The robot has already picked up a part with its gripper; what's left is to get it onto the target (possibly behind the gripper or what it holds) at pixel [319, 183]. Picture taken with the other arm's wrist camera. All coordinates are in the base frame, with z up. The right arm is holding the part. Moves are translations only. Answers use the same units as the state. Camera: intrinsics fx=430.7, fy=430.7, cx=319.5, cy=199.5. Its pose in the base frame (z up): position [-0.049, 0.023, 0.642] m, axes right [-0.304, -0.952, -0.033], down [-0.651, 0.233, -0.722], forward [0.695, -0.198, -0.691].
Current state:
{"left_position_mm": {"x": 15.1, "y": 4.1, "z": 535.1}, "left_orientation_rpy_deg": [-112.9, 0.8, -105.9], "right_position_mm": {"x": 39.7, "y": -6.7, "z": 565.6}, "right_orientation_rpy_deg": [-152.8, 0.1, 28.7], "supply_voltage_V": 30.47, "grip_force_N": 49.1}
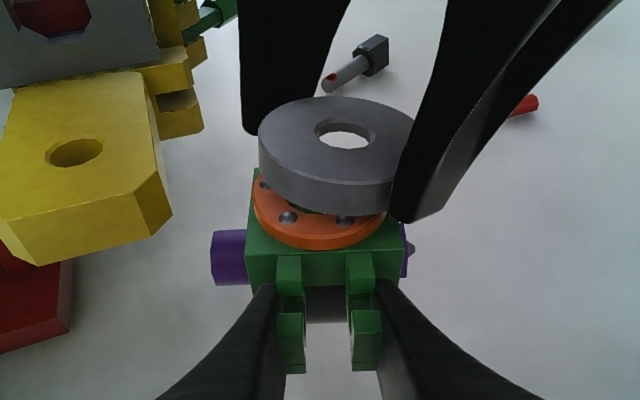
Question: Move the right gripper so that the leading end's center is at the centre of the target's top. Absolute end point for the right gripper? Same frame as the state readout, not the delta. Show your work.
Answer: Now at {"x": 39.7, "y": -6.7, "z": 565.6}
Move by {"x": -0.5, "y": 6.7, "z": -5.0}
x: 39.7 - 0.5 = 39.2
y: -6.7 + 6.7 = 0.0
z: 565.6 - 5.0 = 560.6
Final answer: {"x": 39.2, "y": 0.0, "z": 560.6}

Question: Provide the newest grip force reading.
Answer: 49.1 N
